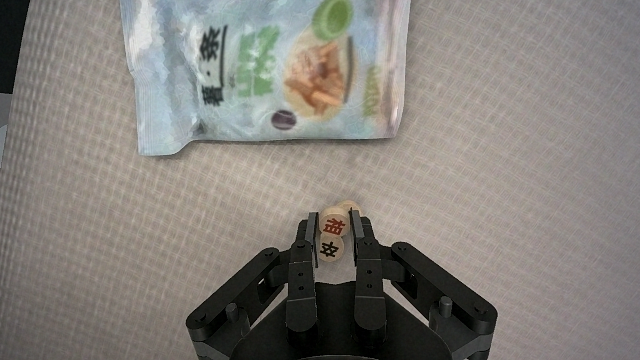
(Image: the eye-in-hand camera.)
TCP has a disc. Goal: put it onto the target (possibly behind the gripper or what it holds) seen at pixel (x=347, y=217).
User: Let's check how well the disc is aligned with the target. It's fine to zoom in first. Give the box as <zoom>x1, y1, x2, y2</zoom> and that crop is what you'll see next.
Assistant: <zoom>280, 160, 380, 260</zoom>
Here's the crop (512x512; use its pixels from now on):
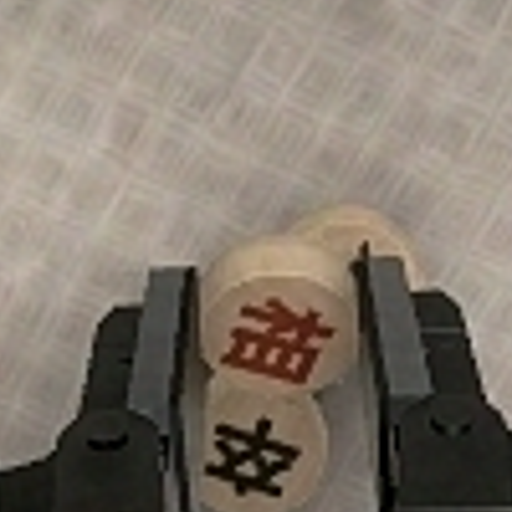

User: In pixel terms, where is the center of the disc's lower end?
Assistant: [277, 292]

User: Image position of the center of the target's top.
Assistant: [346, 293]

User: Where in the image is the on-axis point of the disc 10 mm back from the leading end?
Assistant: [279, 336]

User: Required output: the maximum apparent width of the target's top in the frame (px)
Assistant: 149

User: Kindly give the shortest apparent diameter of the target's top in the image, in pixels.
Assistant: 139

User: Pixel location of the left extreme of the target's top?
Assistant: [272, 302]

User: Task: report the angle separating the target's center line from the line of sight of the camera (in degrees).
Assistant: 20

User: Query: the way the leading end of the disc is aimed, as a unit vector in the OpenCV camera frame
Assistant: [0.03, -0.50, 0.86]

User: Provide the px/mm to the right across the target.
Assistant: 6.4

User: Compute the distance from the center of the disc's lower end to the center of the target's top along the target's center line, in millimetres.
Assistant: 10.0

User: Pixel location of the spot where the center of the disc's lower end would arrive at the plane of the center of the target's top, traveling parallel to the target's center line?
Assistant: [276, 271]

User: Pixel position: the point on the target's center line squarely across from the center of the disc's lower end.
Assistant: [351, 315]

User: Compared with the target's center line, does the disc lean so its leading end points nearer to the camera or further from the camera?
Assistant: nearer

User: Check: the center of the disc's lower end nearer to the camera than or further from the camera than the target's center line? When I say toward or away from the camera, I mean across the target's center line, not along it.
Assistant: nearer

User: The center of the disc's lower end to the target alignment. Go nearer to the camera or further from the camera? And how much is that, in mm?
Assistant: 4.9 mm further

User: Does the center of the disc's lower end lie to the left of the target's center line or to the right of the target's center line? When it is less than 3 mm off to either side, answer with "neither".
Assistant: left

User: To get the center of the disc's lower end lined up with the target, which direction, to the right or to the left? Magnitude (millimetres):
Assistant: 10.4 mm right

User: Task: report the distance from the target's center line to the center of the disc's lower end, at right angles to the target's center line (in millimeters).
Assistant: 11.5
